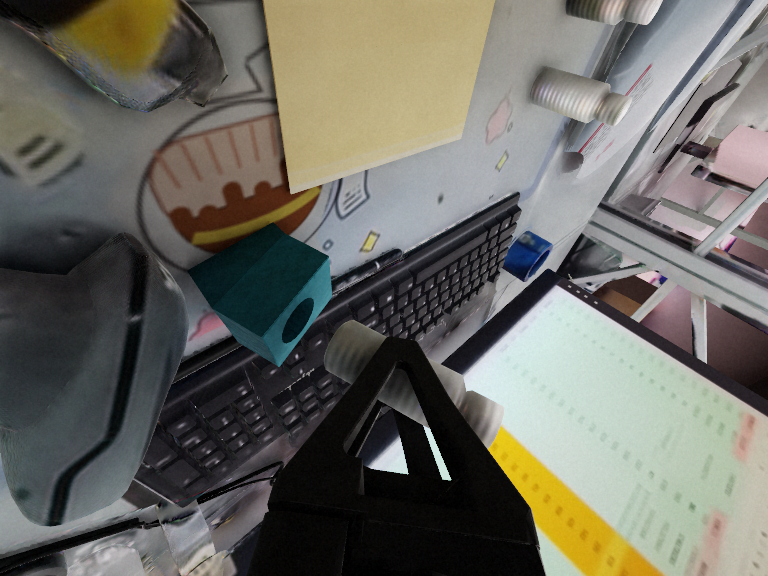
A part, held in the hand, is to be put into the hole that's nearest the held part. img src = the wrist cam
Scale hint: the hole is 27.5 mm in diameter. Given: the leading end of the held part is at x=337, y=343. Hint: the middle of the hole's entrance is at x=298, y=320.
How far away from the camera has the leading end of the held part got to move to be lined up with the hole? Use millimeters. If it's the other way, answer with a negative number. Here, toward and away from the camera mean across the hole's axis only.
+12

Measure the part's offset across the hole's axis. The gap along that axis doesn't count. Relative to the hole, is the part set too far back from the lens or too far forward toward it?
Too far forward toward the lens, 12 mm.

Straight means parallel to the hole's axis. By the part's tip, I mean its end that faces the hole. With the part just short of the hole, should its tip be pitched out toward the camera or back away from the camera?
Out toward the camera

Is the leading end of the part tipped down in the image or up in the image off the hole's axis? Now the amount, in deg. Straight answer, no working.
Down, 1°

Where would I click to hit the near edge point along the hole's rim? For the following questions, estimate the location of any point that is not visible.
x=290, y=315

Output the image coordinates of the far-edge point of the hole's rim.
x=306, y=324

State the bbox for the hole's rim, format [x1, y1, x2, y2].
[282, 297, 313, 343]

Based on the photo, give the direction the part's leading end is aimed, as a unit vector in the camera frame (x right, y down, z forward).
[-0.88, -0.41, 0.25]

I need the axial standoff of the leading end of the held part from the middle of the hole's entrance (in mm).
27 mm
